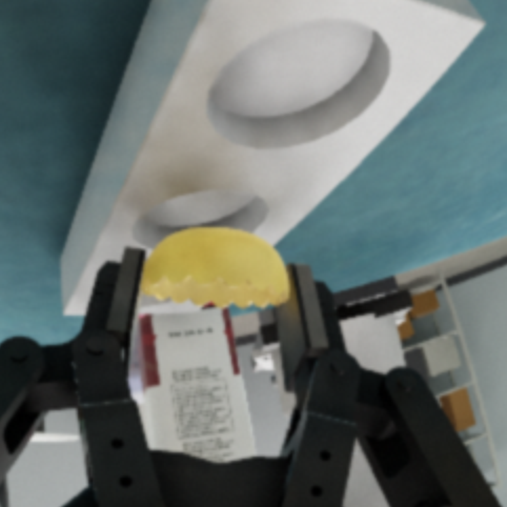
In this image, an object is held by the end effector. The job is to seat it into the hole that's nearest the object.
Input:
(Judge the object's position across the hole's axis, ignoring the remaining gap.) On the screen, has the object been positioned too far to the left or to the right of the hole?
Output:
It has been positioned too far to the right.
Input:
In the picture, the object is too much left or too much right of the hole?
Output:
Too much right
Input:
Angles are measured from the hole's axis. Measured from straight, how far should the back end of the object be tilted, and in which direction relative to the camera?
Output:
7°, toward the camera
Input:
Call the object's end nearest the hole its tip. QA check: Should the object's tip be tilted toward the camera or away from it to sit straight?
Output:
The tip should be tilted 7° away from the camera.
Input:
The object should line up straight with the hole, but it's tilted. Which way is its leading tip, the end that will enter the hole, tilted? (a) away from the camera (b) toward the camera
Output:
b
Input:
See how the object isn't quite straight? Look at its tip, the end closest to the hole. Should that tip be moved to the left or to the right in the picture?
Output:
Left
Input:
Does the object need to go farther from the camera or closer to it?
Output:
Farther from the camera, by 14.7 mm.
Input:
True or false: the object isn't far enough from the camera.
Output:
True
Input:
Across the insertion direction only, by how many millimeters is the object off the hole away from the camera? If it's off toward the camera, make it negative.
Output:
-14.7 mm
